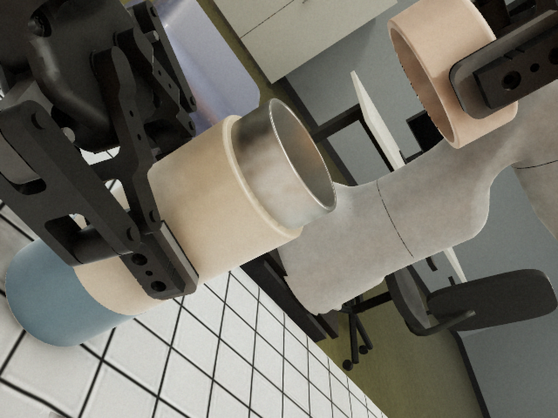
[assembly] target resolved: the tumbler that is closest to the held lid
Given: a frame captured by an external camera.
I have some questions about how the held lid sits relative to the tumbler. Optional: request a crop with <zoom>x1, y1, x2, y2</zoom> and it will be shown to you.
<zoom>230, 0, 550, 320</zoom>
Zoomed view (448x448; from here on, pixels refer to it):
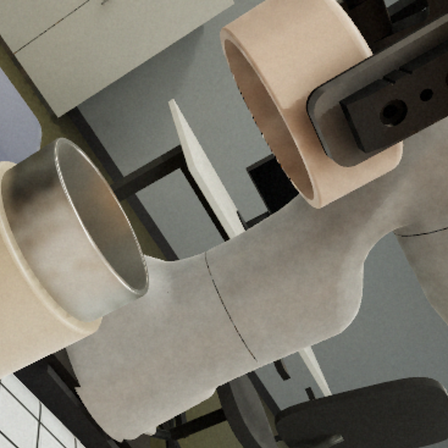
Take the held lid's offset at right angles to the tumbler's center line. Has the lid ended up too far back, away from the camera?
Yes
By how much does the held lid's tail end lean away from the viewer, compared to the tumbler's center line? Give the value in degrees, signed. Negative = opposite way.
+5.2
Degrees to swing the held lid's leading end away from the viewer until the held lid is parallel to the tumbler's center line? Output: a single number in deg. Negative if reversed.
+5.2
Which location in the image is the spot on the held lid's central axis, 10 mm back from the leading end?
(297, 104)
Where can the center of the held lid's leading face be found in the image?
(268, 121)
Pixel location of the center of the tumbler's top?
(105, 215)
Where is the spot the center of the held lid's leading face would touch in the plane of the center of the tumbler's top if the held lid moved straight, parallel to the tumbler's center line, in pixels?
(116, 207)
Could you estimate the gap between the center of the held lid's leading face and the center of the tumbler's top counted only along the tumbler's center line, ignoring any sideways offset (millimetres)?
56
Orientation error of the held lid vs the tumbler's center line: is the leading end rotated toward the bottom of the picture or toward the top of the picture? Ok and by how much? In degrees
0.8 deg down
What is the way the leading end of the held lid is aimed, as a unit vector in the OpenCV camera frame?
[-0.84, 0.47, 0.26]
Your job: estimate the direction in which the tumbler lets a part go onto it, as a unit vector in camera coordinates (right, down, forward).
[-0.83, 0.44, 0.35]
